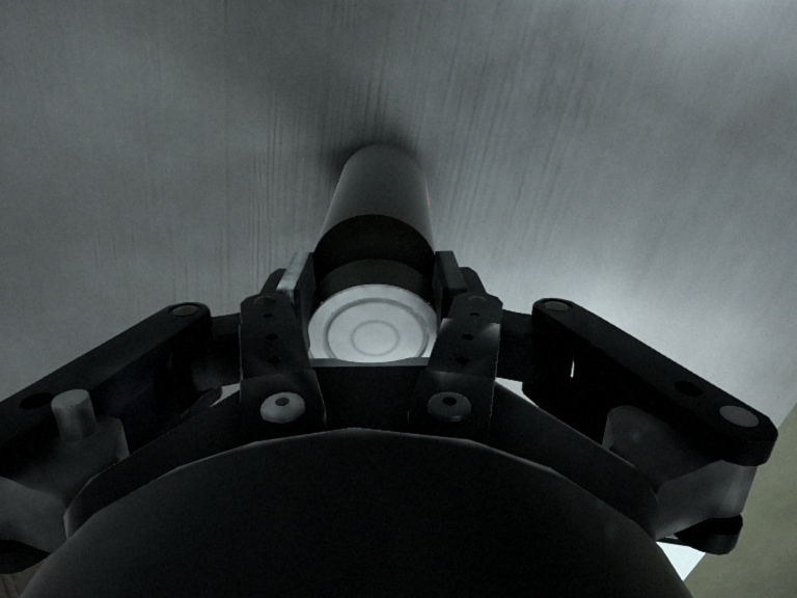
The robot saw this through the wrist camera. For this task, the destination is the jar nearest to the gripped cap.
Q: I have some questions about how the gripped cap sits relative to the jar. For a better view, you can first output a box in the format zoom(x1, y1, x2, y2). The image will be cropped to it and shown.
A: zoom(260, 140, 550, 430)
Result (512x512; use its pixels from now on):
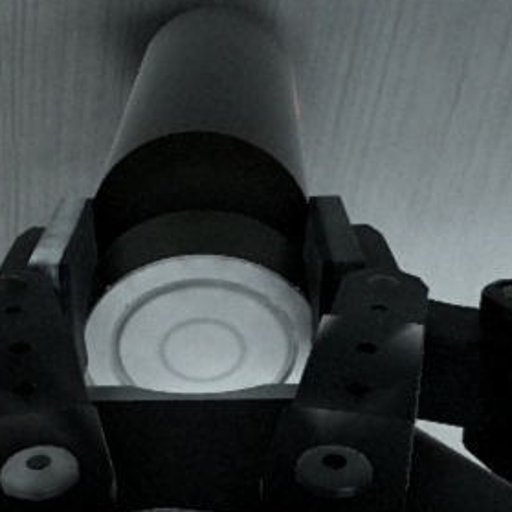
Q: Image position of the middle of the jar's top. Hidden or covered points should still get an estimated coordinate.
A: [201, 237]
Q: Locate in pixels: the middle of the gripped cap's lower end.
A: [202, 302]
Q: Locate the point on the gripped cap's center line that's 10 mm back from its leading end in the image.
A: [202, 340]
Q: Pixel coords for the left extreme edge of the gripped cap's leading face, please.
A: [88, 295]
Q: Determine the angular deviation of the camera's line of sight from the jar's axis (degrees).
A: 28°
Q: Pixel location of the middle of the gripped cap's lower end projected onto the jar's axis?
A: [199, 252]
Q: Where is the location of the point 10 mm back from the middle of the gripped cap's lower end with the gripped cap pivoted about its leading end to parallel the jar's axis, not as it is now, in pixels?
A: [199, 333]
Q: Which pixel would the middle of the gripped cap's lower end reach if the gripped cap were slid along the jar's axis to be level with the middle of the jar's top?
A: [204, 287]
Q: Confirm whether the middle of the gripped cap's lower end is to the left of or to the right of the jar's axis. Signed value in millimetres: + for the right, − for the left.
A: +1.6
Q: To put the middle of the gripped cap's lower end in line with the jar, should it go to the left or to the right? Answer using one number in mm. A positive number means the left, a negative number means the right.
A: +1.6
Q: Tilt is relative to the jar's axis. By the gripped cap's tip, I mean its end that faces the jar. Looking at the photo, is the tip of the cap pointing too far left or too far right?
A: It's pointing too far left.
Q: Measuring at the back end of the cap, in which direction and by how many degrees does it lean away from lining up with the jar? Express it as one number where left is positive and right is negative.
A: -4°
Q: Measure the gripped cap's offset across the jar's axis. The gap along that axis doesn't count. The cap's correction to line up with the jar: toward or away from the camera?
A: Toward
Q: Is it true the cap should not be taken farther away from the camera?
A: Yes
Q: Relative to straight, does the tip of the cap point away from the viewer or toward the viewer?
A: toward
